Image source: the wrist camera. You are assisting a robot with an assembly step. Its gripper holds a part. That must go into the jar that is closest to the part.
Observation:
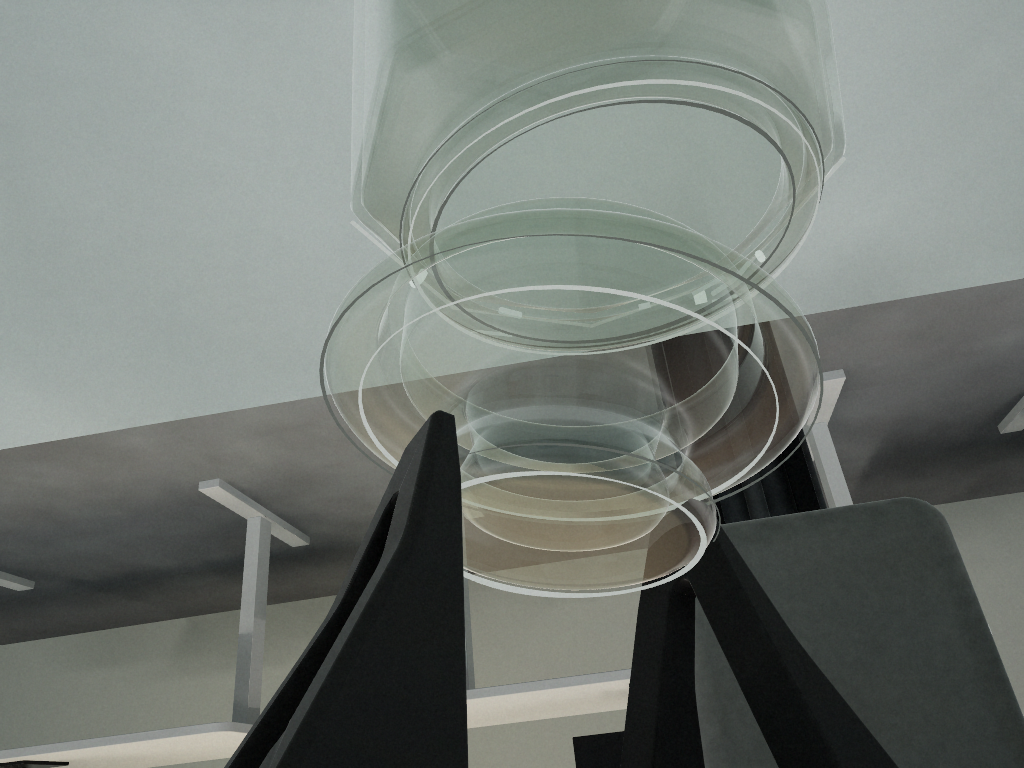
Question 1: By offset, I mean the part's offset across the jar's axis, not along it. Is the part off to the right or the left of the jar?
It's off to the left.
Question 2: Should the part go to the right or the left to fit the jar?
It should go to the right.
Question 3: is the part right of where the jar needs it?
no
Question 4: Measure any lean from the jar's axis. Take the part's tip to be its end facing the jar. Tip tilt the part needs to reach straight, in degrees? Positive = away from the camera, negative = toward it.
-8.5°
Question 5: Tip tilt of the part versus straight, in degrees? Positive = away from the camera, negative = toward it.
+8.5°
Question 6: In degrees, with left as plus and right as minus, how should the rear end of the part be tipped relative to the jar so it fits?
-8.4°
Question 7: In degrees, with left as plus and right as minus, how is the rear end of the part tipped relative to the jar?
+8.4°
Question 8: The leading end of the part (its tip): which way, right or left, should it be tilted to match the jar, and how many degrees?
Left, 8.4°
